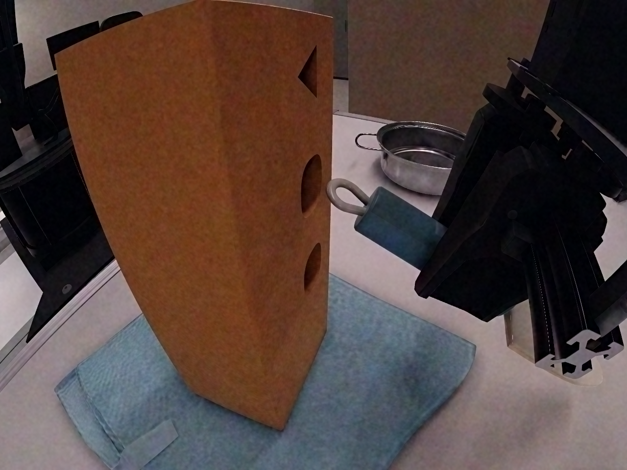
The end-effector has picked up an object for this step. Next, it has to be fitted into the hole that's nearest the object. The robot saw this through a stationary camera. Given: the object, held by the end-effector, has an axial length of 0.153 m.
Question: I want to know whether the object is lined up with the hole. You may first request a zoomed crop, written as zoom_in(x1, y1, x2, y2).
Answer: zoom_in(250, 90, 490, 330)
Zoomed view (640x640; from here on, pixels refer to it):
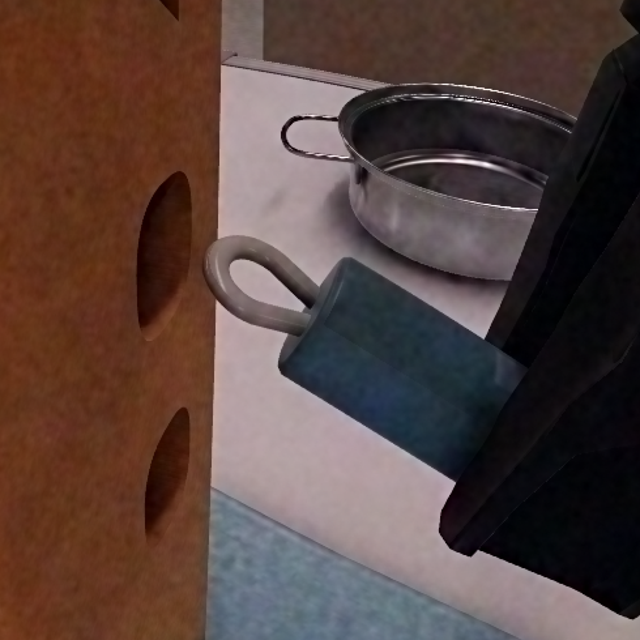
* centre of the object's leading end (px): (206,249)
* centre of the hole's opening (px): (166,255)
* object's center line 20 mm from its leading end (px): (365,346)
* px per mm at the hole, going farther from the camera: 3.1
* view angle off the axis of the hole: 72°
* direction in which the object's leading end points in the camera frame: [-0.86, -0.51, -0.04]
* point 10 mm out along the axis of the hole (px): (263,271)
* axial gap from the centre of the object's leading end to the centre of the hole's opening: 2.2 mm
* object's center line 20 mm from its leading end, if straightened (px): (393,281)
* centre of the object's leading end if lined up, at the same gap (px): (187,258)

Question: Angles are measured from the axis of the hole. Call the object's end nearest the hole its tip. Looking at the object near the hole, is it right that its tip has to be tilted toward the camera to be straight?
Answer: No

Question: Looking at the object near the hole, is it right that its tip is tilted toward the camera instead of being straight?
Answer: Yes

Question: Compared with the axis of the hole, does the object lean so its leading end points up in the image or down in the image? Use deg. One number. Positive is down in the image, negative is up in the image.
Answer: -22

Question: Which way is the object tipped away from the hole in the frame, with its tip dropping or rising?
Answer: rising

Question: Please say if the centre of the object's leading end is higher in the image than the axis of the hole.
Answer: yes

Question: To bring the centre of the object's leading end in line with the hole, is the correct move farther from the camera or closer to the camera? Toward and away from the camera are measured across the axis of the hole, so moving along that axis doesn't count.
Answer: closer

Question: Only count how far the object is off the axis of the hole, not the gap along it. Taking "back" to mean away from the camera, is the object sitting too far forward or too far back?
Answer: too far back
